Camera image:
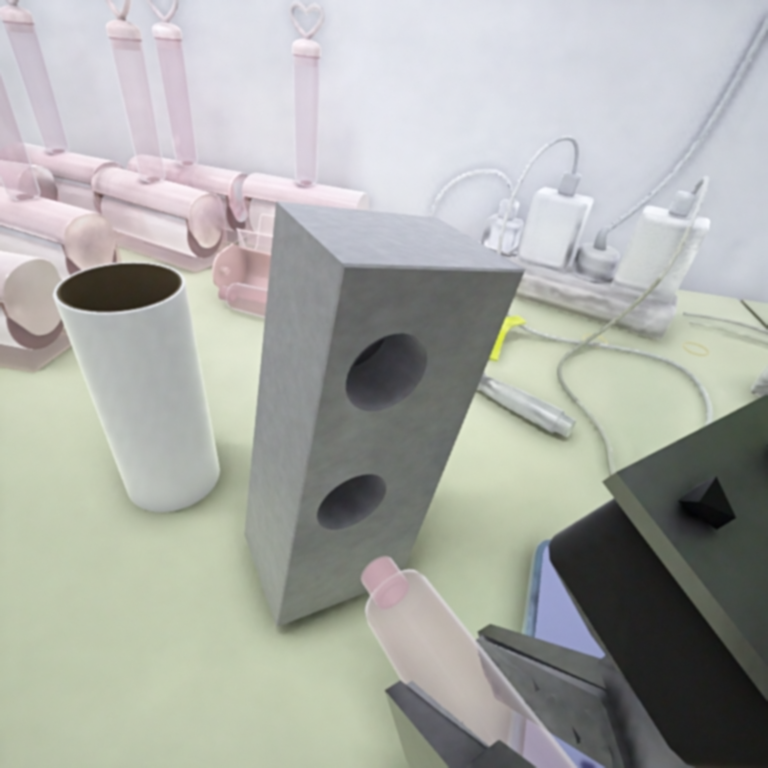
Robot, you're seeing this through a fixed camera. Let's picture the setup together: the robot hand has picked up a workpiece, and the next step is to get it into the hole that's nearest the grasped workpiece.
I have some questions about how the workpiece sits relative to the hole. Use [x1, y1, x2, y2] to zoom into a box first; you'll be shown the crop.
[240, 328, 680, 768]
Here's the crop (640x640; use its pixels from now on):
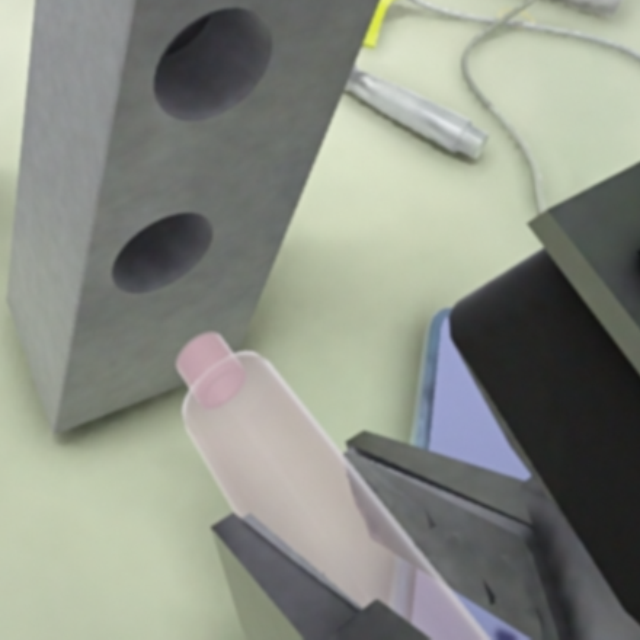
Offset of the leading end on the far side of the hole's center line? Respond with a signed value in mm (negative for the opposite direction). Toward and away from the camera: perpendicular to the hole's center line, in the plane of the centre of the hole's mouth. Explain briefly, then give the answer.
Leading end at [199, 352], hole at [164, 254]
Gap along the axis ≈ 17.3 mm
Pushed straight in, it lands at [162, 287]
Its miss has a component of 27.7 px to the far side
Scale that way ≈ 2.46 px/mm
Offset = 27.7 / 2.46 = 11.3 mm
=> 11.3
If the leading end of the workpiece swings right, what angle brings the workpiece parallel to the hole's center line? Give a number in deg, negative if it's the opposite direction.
5
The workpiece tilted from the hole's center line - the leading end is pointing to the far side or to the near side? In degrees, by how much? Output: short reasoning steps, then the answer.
If it were straight, the workpiece would be seen about 65° from end-on
It's seen about 58° from end-on
Its back end leans 65 - 58 = 7° to the near side, so its leading end points to the far side
=> 7° to the far side
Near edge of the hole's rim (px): [148, 225]
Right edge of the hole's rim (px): [211, 224]
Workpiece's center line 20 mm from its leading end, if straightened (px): [249, 442]
